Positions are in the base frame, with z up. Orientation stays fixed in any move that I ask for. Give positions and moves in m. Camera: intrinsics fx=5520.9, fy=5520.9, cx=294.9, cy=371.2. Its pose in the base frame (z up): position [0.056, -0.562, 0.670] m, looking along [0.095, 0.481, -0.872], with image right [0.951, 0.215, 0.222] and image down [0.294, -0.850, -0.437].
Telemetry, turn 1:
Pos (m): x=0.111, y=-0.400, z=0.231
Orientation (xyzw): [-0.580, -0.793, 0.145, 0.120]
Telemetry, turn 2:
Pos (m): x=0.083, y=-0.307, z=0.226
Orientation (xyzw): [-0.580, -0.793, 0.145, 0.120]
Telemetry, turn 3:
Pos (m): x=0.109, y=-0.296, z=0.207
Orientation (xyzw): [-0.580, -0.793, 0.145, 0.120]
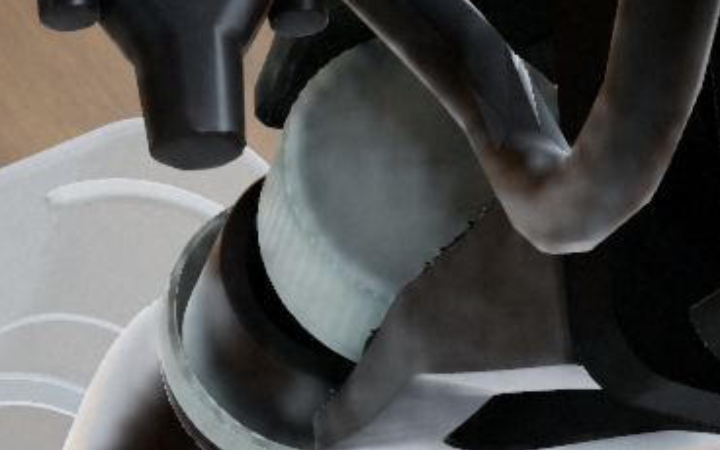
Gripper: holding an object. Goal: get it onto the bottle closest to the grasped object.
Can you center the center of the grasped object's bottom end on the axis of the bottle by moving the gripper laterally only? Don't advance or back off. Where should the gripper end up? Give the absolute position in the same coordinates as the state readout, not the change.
x=0.104, y=-0.298, z=0.207
